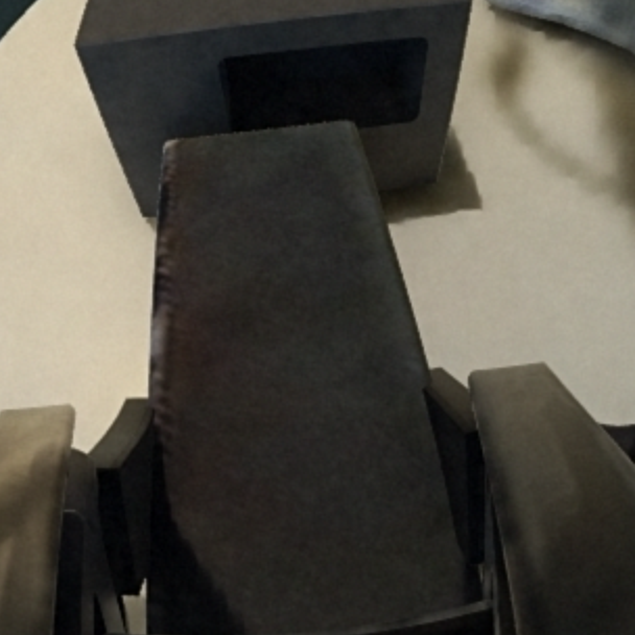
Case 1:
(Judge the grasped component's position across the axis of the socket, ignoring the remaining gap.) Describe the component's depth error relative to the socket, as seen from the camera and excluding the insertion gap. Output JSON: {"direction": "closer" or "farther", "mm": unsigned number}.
{"direction": "farther", "mm": 14}

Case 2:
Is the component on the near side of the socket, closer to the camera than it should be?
No

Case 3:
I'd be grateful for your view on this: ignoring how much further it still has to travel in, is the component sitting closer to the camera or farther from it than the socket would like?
farther

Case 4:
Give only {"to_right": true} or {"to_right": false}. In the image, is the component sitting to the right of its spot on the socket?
{"to_right": false}

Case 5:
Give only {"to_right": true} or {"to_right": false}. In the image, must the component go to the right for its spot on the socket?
{"to_right": true}

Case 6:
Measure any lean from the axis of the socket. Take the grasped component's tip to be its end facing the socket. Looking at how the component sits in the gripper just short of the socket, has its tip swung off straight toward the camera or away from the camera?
Its tip has swung 6° away from the camera.

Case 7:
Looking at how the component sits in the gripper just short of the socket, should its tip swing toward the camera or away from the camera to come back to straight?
Its tip should swing 6° toward the camera.

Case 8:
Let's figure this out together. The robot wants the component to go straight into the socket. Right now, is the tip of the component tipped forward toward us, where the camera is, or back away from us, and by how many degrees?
Back away from us, 6 degrees.
